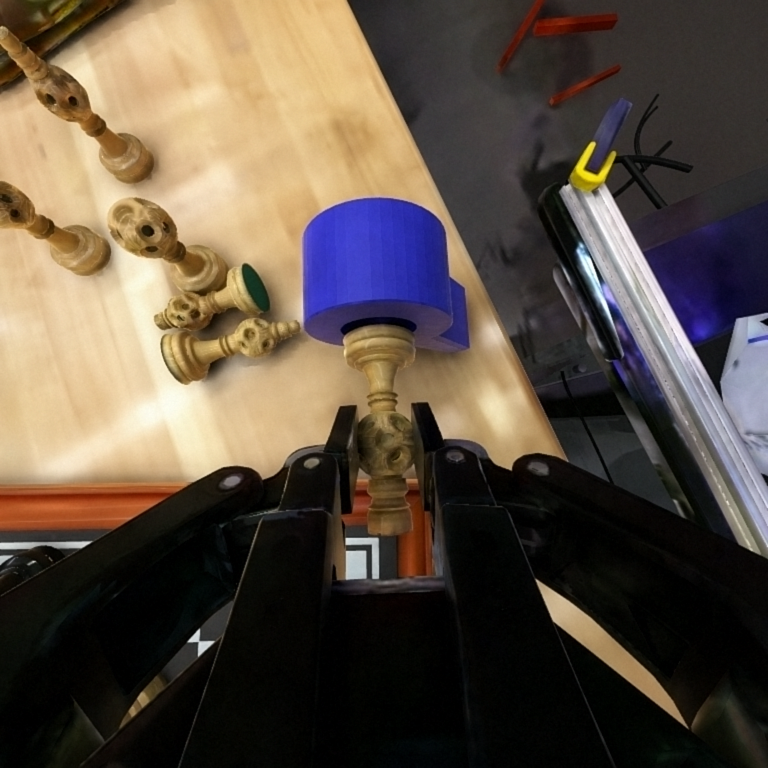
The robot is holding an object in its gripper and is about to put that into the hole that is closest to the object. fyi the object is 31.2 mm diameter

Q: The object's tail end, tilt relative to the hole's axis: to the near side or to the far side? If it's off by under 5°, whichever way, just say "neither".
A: Near side
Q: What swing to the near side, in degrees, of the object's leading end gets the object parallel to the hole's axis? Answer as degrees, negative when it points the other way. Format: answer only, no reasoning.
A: 9
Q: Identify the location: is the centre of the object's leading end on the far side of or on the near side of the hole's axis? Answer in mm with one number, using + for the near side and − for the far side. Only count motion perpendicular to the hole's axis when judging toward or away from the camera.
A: -4.2
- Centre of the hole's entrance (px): (378, 330)
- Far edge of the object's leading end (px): (379, 354)
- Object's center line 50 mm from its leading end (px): (385, 459)
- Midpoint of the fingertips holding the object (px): (383, 424)
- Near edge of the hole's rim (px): (378, 316)
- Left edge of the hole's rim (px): (340, 331)
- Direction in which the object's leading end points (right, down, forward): [-0.05, -0.96, 0.28]
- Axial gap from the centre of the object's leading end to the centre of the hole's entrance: 3.7 mm
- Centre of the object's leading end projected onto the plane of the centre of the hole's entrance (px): (378, 332)
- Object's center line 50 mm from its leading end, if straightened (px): (384, 459)
